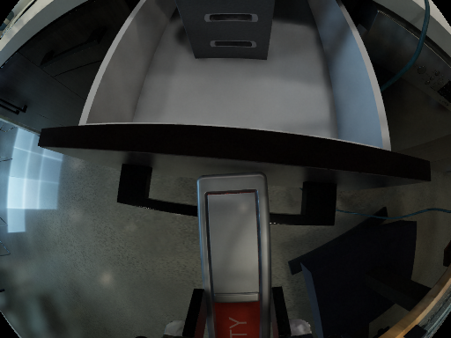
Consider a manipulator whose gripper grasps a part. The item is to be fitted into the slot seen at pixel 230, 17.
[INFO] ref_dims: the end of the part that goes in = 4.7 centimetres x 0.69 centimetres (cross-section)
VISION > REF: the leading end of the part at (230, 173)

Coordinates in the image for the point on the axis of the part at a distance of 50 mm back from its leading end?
(235, 248)
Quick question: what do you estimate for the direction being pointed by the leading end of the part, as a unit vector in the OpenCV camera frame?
[-0.05, -0.98, 0.19]
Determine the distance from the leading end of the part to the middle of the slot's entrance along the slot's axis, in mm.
177.7 mm
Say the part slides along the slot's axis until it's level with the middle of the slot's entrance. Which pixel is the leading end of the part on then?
(244, 10)
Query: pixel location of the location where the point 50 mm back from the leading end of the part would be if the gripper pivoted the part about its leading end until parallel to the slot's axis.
(223, 247)
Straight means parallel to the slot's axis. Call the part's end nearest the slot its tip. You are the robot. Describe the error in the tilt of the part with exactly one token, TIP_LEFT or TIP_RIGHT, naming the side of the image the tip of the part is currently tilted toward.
TIP_LEFT
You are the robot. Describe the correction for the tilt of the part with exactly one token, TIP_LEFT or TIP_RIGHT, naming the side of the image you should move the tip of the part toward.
TIP_RIGHT
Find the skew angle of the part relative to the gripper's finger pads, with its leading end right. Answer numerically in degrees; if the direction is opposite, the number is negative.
0
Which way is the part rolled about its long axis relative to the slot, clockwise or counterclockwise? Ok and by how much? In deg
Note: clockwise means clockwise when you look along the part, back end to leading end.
0 degrees
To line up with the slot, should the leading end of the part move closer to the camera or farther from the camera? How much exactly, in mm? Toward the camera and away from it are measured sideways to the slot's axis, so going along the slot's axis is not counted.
farther, 12.3 mm
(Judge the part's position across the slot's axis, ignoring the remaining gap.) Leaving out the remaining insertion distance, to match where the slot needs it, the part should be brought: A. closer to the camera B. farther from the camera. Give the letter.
B
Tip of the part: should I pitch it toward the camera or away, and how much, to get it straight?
Toward, 3°
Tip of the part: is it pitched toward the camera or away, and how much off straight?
Away, 3°
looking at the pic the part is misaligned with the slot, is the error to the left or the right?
to the right
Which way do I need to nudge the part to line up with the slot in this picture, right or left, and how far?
Left, 13.8 mm
